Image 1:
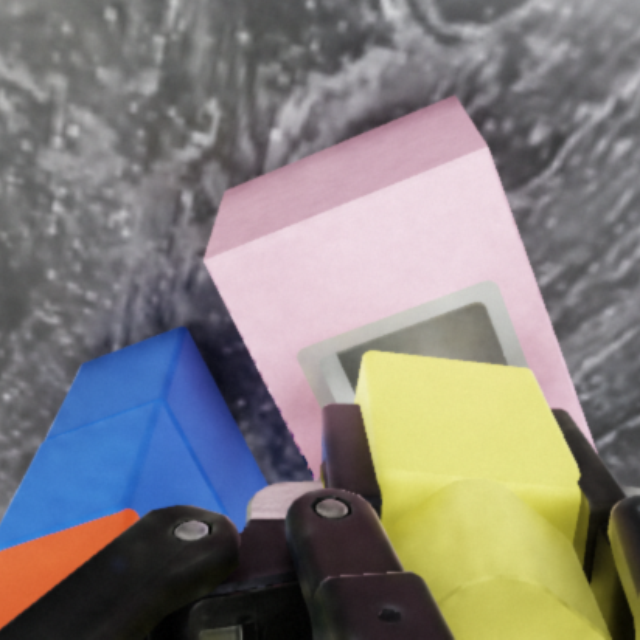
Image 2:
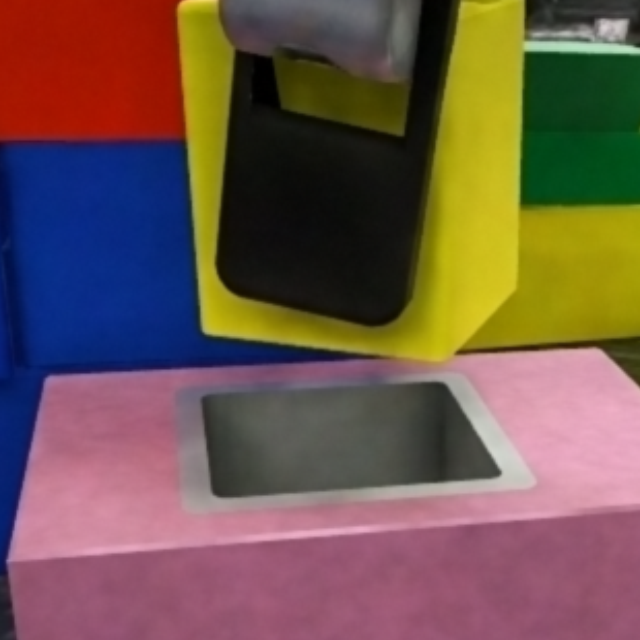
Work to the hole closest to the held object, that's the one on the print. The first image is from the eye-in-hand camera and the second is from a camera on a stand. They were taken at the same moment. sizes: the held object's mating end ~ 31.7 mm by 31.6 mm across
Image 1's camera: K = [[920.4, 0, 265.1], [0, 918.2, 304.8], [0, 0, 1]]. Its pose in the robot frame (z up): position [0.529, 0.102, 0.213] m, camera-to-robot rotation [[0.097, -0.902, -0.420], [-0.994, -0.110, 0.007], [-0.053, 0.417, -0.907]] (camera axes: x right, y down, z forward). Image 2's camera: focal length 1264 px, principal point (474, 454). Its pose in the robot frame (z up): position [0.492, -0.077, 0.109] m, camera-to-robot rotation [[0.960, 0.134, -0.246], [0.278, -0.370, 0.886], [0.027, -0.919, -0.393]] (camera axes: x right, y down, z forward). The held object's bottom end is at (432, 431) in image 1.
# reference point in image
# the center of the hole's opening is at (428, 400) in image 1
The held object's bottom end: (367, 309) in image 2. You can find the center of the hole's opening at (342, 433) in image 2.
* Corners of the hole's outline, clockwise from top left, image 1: (316, 359), (483, 298), (537, 440), (379, 492)
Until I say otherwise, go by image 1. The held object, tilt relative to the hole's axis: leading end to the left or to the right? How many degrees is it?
Left, 1°
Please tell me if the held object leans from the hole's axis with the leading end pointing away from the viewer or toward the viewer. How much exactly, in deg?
Toward, 1°
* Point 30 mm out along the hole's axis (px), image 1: (446, 486)
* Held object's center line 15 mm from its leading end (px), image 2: (365, 192)
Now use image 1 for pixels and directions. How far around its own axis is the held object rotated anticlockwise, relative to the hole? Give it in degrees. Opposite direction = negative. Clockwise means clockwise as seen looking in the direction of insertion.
-31
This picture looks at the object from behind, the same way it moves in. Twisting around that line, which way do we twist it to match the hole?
Counterclockwise.
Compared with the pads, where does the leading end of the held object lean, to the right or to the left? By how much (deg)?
0°
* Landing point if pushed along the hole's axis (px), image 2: (368, 432)
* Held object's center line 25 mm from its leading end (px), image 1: (454, 514)
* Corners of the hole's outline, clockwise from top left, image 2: (200, 394), (444, 380), (505, 477), (212, 499)
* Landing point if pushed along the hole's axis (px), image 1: (423, 386)
